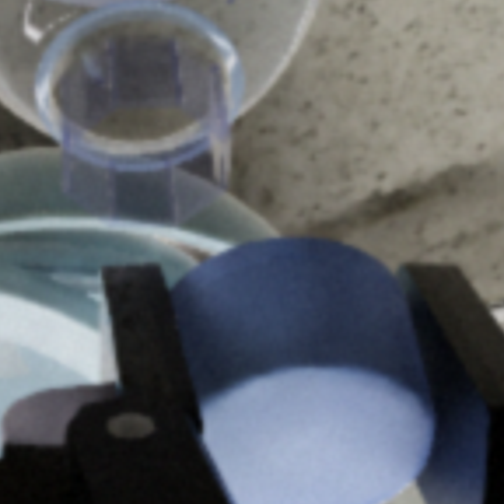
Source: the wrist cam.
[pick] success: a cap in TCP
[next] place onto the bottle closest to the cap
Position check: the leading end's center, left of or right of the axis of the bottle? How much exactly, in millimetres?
right, 14 mm
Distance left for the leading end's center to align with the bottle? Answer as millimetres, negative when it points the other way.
14
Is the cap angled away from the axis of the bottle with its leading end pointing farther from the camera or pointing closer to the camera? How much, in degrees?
closer, 1.2°
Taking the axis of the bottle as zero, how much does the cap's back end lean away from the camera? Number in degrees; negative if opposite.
1.2
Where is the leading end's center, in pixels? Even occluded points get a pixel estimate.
(280, 325)
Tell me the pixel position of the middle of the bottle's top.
(146, 166)
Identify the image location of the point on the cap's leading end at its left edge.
(155, 340)
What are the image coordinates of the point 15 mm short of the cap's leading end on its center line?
(298, 426)
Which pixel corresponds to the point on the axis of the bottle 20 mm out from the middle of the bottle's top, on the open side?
(155, 268)
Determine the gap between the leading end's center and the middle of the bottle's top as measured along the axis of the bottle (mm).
32 mm
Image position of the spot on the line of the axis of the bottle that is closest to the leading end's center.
(160, 335)
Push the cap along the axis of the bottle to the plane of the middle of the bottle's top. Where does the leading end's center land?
(250, 157)
